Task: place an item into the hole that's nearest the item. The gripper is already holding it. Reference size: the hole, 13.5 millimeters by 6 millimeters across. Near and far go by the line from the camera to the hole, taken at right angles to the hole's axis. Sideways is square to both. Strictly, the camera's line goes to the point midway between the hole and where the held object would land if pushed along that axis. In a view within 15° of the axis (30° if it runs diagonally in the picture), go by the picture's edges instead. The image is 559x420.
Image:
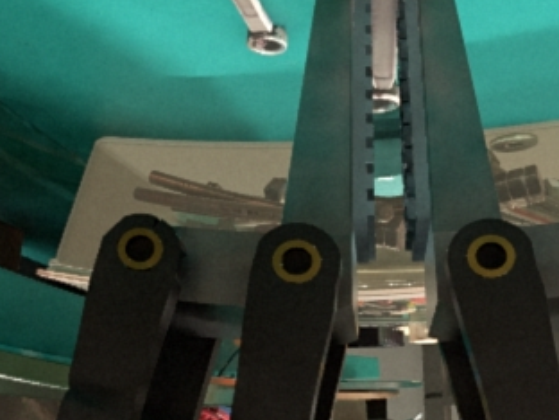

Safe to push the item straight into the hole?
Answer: No. Swing the item's rear end 7 deg left and 4 deg to the far side, pivoting on its leading end. Shift the item 1.3 mm left and 2.6 mm to the near side. Then guide it straight in.
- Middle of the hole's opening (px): (380, 129)
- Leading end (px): (375, 104)
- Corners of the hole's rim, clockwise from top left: (355, 120), (405, 117), (406, 137), (355, 140)
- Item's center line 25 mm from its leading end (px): (375, 67)
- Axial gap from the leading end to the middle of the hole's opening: 11.4 mm
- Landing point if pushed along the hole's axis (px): (381, 119)
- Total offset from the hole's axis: 2.9 mm
